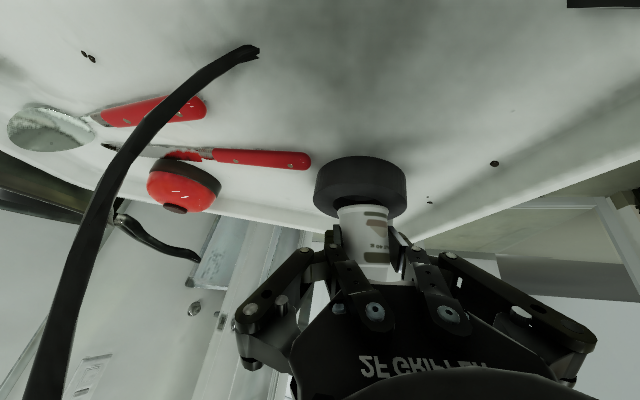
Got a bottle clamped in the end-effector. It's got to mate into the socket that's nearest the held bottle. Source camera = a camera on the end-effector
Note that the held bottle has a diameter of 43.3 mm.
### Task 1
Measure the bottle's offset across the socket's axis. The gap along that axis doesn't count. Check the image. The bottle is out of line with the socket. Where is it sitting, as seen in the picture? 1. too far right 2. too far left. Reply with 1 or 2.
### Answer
1

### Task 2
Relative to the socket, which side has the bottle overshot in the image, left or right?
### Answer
Right

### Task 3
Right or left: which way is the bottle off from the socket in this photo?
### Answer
It's off to the right.

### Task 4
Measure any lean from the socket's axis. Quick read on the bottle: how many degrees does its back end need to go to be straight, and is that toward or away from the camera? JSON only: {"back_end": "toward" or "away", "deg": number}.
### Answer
{"back_end": "toward", "deg": 8.7}

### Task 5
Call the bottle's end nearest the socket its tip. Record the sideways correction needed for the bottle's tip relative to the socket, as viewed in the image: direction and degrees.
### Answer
Right, 5.6°
